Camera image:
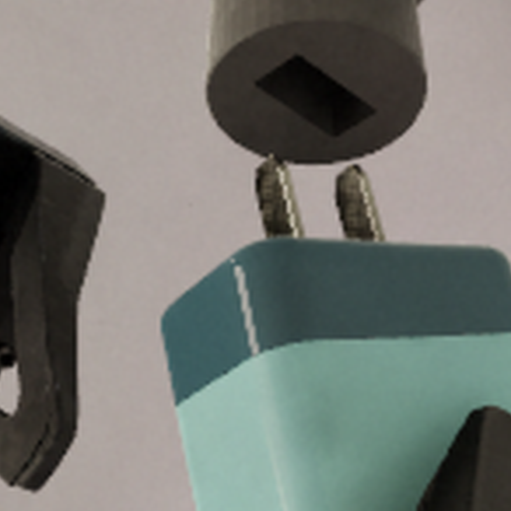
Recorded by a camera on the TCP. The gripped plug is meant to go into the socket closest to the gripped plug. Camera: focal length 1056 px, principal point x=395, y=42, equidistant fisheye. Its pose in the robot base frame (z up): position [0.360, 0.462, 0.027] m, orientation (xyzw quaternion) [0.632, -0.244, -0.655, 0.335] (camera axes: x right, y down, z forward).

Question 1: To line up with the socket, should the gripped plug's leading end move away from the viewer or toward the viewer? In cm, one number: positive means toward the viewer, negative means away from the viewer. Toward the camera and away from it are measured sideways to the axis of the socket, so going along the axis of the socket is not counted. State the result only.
+0.25

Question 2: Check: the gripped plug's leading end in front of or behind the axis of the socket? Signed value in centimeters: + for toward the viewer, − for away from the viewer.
-0.25

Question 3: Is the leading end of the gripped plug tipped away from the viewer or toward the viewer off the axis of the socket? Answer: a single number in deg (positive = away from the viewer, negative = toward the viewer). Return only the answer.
-12

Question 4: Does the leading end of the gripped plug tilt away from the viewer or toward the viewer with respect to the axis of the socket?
toward

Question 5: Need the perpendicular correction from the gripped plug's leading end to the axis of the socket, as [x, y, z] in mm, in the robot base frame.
[1.4, 0.2, -2.4]

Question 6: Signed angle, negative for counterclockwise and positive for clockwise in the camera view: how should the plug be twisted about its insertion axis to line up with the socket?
14°

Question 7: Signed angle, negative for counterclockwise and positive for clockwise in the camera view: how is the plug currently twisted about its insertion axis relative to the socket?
-14°

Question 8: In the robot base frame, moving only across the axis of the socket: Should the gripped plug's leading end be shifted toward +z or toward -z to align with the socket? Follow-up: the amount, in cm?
-z, 0.24 cm

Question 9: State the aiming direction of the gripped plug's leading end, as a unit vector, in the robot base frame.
[-0.61, 0.68, -0.41]

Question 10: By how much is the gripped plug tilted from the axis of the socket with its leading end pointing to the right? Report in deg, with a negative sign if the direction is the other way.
-11

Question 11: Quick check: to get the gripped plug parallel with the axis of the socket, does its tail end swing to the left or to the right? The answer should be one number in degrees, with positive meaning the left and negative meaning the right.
+11

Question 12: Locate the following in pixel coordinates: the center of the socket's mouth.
x=316, y=97

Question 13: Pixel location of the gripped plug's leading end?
x=308, y=166

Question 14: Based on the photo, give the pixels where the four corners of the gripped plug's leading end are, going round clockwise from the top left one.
x=252, y=170, x=274, y=151, x=362, y=161, x=340, y=179

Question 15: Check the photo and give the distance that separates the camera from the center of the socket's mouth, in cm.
14.3 cm

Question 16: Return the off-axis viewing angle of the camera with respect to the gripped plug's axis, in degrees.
65°

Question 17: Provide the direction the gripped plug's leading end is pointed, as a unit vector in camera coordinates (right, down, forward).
[-0.25, -0.83, 0.50]

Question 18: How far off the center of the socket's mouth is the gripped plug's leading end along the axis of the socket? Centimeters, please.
0.97 cm

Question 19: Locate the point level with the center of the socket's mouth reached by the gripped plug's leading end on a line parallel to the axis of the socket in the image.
x=306, y=110

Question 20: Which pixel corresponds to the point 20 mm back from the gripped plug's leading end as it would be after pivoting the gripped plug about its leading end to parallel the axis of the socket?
x=313, y=297

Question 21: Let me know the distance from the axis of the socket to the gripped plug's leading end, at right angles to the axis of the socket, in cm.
0.28 cm
